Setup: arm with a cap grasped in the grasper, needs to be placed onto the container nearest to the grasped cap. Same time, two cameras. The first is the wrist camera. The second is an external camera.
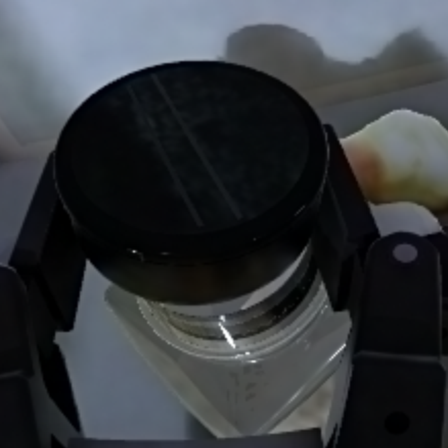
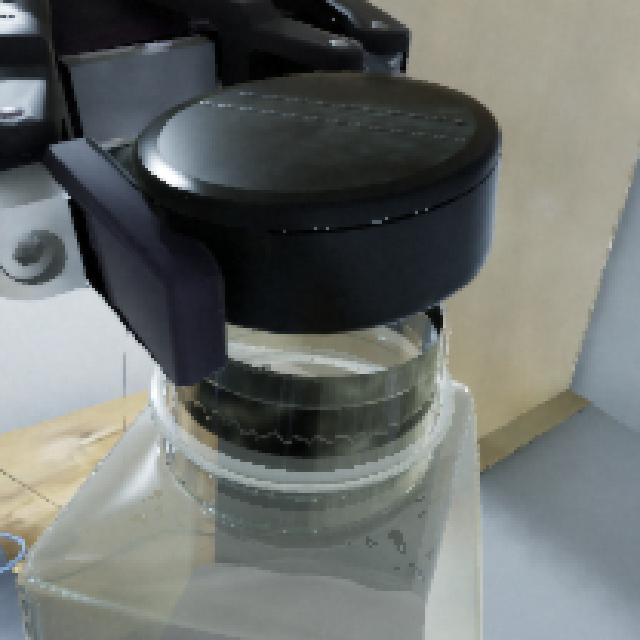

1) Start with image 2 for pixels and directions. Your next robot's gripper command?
Tilt the cap's rear end 10° to the right and 10° further from the camera, pivoting on its bottom. Shift the cap 1.4 mm to the left. Then slide it straight on.
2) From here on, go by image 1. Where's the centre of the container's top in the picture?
(215, 230)
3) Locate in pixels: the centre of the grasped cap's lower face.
(194, 197)
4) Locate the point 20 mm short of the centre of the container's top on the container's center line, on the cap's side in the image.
(191, 181)
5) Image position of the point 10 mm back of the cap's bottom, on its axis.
(191, 168)
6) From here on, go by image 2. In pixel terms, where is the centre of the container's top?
(316, 301)
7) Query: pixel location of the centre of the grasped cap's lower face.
(331, 230)
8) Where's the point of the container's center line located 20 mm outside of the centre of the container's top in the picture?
(326, 194)
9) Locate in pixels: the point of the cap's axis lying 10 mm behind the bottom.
(326, 177)
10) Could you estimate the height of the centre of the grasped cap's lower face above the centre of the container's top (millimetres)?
13.6 mm
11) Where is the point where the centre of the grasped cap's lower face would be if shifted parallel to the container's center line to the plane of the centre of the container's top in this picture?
(324, 300)
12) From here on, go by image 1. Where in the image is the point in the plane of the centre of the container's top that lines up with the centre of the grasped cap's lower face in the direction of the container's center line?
(210, 229)
